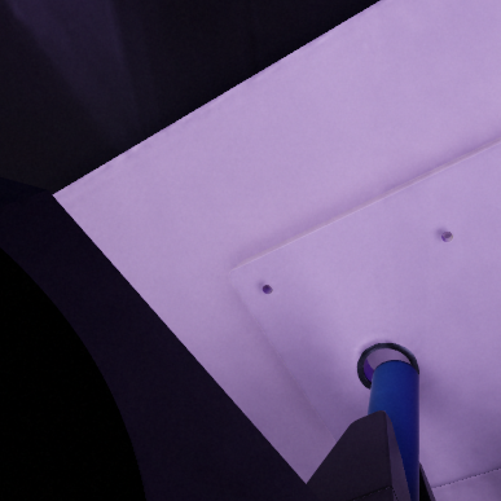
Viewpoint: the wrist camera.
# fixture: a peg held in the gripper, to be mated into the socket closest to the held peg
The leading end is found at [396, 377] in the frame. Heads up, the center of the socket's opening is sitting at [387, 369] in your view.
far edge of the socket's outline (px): [384, 389]
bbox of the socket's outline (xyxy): [363, 348, 411, 390]
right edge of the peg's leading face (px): [419, 380]
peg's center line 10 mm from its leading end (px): [394, 399]
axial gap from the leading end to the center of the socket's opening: 3.5 mm
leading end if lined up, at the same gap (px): [386, 375]
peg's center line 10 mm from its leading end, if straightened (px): [393, 396]
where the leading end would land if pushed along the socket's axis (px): [396, 370]

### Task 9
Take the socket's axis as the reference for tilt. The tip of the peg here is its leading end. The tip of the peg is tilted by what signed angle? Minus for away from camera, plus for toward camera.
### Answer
+6°

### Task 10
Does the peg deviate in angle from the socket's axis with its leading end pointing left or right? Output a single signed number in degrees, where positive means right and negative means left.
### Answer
-2

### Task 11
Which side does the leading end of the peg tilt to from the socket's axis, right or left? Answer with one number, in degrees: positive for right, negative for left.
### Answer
-2

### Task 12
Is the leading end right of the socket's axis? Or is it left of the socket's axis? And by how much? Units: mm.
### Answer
3.3 mm right

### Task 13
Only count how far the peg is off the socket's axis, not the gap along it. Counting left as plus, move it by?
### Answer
3.3 mm
